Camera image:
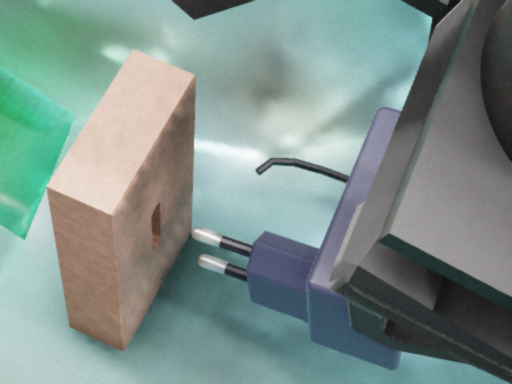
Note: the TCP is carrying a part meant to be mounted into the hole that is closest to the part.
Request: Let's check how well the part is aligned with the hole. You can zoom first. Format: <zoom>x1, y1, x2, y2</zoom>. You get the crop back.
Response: <zoom>100, 84, 400, 384</zoom>
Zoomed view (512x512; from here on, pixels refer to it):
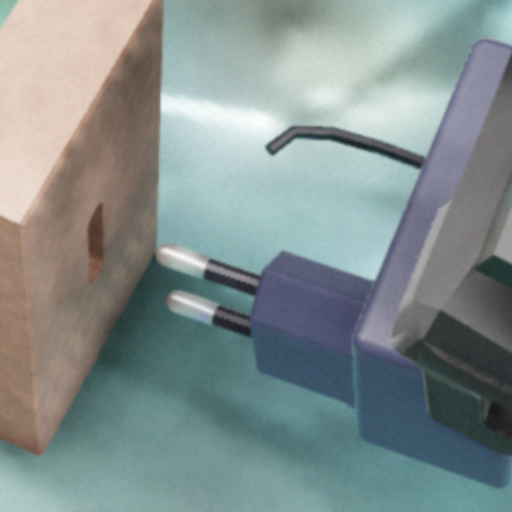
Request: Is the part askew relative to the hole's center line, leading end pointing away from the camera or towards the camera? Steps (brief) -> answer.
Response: If it were straight, the part would be seen about 79° from end-on
It's seen about 76° from end-on
Its tail end leans 79 - 76 = 3° towards the camera, so its leading end points away from the camera
So: away
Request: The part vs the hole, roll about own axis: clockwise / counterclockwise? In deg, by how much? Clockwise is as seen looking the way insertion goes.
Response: 5° counterclockwise
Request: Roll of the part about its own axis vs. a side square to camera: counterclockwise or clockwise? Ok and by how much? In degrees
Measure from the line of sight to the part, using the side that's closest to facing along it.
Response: 21° clockwise
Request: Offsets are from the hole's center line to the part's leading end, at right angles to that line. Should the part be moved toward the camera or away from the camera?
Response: toward the camera
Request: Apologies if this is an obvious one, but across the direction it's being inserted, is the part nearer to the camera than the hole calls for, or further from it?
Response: further
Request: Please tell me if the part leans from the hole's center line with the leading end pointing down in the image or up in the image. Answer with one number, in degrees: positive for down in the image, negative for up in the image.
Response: +4
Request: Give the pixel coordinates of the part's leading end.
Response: [162, 274]
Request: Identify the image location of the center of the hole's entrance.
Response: [95, 244]
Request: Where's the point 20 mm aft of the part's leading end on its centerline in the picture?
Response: [272, 313]
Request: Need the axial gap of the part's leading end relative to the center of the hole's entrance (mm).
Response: 11.5
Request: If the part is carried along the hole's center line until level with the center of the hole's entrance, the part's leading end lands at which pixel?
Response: [100, 247]
